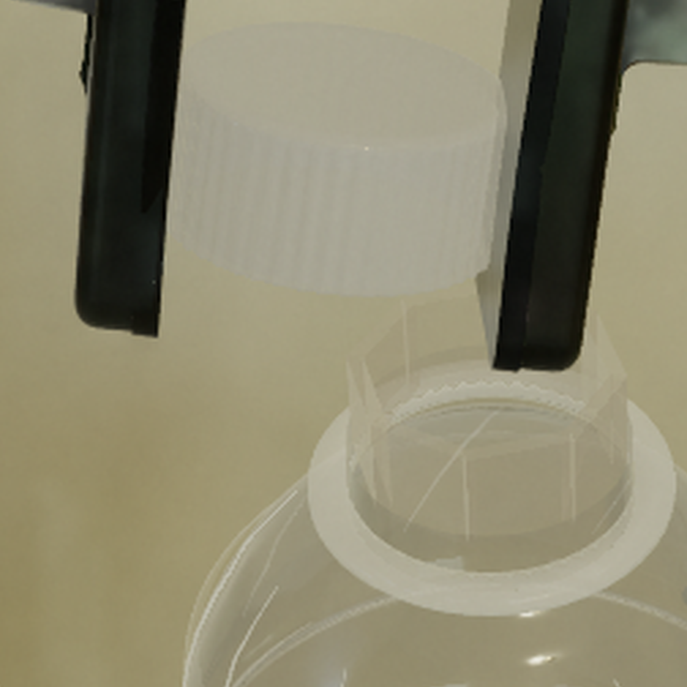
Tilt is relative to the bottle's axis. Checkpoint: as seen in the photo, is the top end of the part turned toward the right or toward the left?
right

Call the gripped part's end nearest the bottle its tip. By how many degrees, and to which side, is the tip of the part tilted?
10° to the left

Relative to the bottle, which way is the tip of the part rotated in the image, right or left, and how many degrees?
Left, 10 degrees

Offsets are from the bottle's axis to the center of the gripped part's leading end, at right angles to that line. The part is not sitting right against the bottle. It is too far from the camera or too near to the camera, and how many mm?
Too far from the camera, by 6.2 mm.

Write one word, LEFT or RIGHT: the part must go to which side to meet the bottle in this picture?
RIGHT

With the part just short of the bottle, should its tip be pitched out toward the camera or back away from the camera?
Back away from the camera

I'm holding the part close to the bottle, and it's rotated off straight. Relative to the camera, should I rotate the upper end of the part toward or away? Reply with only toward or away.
toward
